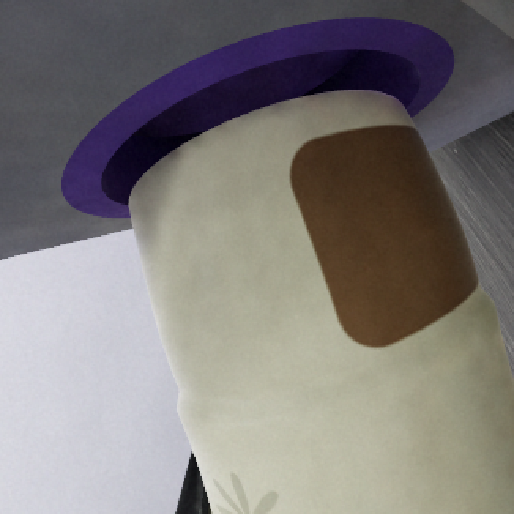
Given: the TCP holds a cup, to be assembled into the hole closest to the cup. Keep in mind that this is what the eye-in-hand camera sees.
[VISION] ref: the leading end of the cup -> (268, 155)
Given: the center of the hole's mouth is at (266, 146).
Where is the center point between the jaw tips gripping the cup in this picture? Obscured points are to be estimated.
(246, 455)

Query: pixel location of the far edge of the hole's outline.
(278, 178)

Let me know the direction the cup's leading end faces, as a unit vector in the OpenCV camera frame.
[-0.31, -0.95, 0.09]

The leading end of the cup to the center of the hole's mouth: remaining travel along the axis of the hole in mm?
1.0 mm

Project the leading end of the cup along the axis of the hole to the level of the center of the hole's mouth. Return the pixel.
(267, 151)

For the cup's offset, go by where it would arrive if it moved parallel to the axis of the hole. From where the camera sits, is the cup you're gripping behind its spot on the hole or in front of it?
Behind

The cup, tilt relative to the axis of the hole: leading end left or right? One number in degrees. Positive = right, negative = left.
1
